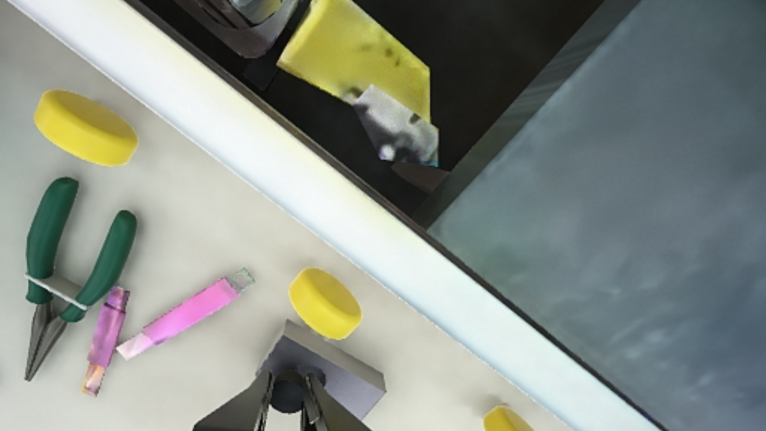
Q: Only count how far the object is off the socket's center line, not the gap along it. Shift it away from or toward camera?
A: Toward
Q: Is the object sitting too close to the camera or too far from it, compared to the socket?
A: Too far
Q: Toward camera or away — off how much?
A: 1.8 mm away from the camera.
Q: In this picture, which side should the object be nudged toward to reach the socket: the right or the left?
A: It should be nudged toward the right.
